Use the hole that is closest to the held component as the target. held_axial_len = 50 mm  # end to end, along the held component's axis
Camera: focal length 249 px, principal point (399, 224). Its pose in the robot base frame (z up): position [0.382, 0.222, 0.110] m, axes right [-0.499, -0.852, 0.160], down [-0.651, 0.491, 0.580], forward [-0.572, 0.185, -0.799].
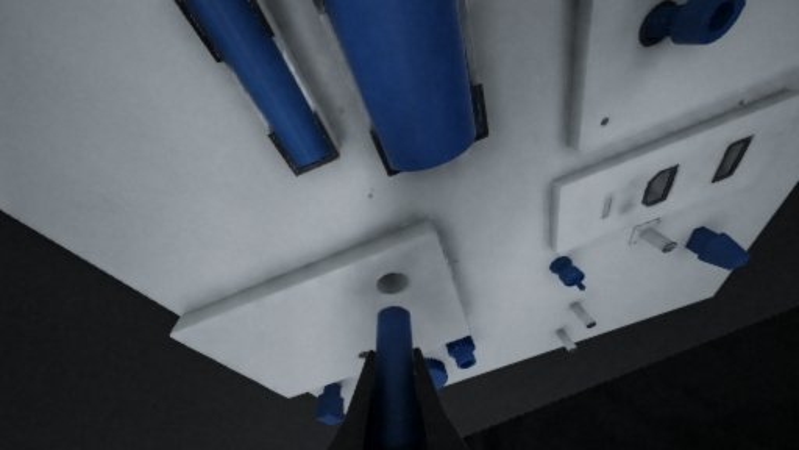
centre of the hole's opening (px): (392, 283)
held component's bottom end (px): (393, 316)
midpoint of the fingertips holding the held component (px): (397, 360)
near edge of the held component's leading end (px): (391, 305)
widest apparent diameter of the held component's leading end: 33 px
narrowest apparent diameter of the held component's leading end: 20 px
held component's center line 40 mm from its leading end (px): (396, 416)
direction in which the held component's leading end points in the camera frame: [-0.04, -0.57, 0.82]
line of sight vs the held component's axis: 55°
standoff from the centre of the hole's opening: 19.7 mm
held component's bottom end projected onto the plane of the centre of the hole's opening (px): (388, 284)

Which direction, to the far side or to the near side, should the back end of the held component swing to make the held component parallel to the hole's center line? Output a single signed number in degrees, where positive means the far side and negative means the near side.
2

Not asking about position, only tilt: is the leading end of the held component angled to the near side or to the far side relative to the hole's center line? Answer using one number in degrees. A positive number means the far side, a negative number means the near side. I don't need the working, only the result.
2

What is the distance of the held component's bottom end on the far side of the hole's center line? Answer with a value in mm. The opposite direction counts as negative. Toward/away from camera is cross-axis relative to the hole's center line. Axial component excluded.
-0.3

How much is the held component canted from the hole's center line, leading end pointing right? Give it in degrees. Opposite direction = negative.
7

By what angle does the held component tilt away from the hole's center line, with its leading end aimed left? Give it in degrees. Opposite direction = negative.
-7

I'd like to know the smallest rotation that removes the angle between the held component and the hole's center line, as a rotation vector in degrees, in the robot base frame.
[5, -4, 0]

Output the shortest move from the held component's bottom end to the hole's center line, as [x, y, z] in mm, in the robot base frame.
[-1.1, -1.7, 0.0]

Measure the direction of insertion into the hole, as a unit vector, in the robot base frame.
[0.00, 0.00, -1.00]

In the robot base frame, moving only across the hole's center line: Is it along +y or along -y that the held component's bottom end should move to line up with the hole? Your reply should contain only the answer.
-y

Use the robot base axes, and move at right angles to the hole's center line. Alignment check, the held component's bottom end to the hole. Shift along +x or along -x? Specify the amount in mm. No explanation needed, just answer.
-x, 1.1 mm
